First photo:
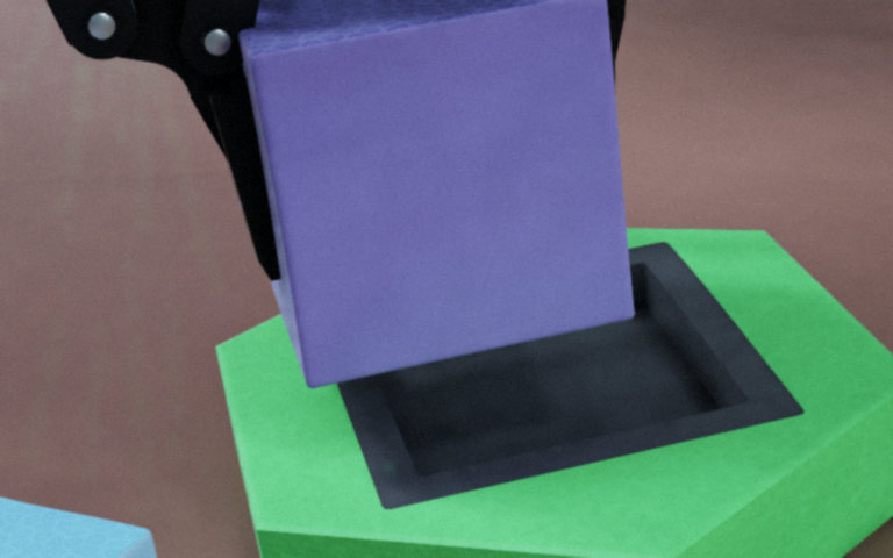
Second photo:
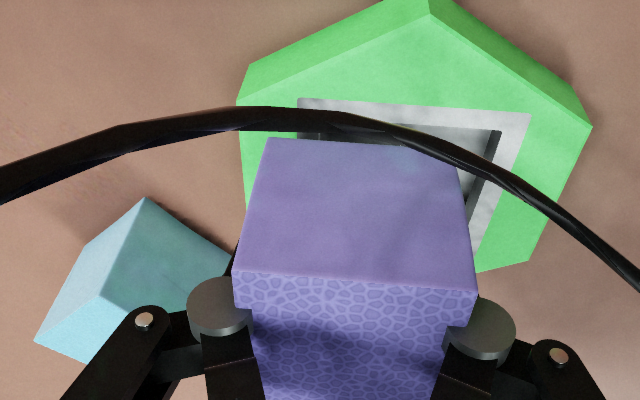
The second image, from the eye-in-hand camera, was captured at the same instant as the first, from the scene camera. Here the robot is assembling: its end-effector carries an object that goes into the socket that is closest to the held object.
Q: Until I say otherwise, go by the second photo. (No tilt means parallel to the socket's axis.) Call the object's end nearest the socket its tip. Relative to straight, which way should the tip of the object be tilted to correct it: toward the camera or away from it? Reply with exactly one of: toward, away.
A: toward
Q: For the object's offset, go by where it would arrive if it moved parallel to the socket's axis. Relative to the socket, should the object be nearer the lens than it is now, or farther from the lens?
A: Farther
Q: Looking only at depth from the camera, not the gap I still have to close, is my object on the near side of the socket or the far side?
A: It's on the near side.
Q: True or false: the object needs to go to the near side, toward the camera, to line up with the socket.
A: False
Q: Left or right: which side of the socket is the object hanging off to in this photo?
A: left
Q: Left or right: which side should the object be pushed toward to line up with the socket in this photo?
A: right
